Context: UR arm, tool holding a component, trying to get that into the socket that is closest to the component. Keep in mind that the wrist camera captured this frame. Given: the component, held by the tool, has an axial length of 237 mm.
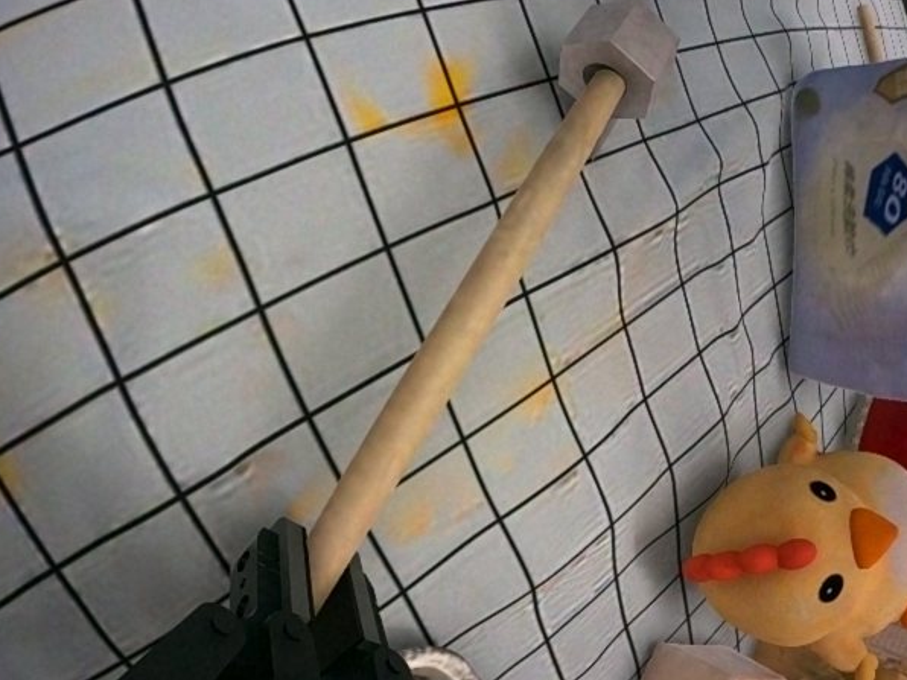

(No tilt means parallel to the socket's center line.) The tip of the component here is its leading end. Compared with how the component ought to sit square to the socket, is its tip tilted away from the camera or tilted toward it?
Toward it
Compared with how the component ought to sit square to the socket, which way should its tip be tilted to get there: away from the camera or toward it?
Away from the camera
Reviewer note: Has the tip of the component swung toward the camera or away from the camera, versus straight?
The tip has swung 2° toward the camera.
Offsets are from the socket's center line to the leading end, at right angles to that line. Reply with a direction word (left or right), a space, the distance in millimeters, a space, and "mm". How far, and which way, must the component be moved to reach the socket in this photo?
left 1.7 mm
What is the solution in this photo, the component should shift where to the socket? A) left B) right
A
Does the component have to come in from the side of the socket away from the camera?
No
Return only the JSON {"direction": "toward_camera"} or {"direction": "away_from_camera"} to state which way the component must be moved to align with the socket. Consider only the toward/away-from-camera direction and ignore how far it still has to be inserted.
{"direction": "away_from_camera"}
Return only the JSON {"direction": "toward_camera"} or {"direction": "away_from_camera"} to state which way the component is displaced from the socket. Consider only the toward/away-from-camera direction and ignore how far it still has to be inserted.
{"direction": "toward_camera"}
